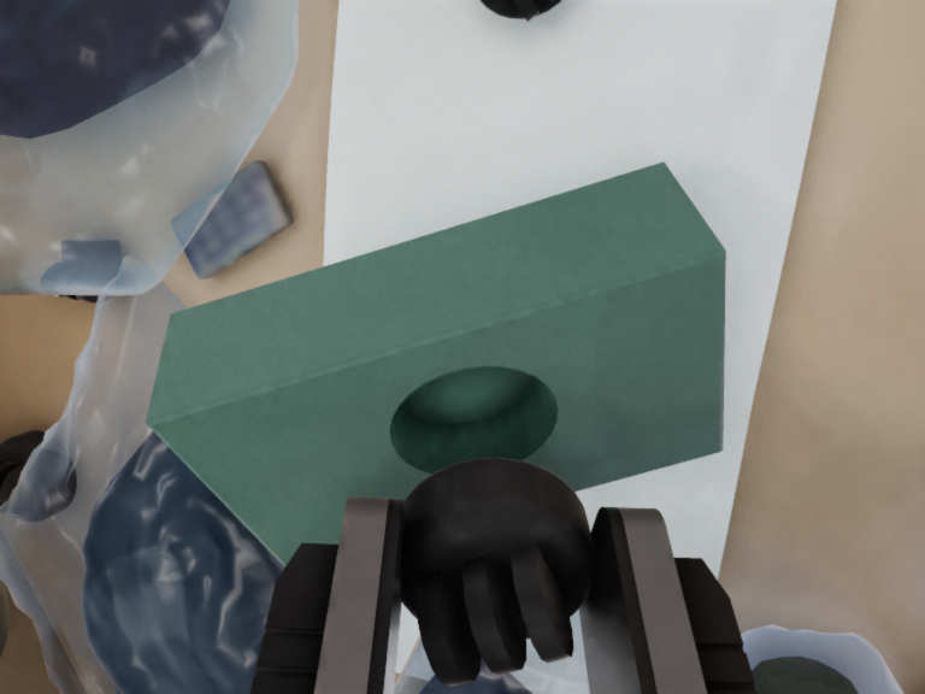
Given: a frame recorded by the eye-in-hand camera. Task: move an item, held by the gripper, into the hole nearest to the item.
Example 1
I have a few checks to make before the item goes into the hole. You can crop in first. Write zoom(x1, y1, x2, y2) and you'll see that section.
zoom(170, 154, 710, 694)
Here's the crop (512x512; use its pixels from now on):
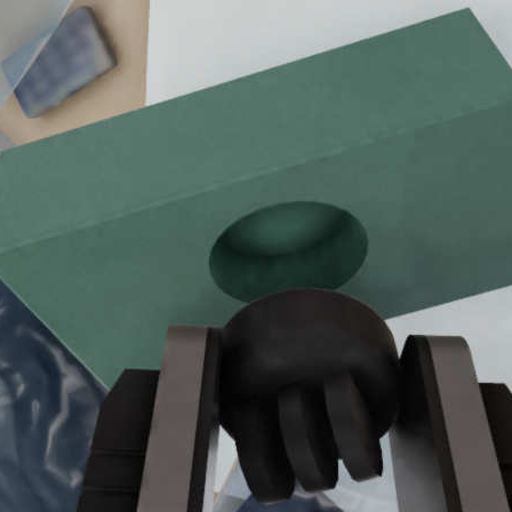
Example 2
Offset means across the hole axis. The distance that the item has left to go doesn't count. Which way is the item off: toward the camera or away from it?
Toward the camera, 1.6 mm.
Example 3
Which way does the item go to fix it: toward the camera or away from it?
Away from the camera, 1.6 mm.
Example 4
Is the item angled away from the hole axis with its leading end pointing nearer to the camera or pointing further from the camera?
Further
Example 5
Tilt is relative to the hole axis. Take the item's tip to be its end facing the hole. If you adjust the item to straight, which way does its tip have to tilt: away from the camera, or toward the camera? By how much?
Toward the camera, 14 degrees
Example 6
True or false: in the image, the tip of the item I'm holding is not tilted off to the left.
True
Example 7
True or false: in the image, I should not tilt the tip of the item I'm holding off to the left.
False
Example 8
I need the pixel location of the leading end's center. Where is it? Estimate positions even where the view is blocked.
(305, 355)
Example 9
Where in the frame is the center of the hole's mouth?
(289, 258)
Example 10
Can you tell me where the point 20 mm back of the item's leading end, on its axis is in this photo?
(311, 475)
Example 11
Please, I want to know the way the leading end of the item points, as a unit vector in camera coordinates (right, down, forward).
[0.00, -0.52, 0.86]
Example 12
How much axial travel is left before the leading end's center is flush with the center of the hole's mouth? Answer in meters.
0.0199 m
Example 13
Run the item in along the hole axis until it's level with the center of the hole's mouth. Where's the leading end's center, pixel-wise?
(284, 252)
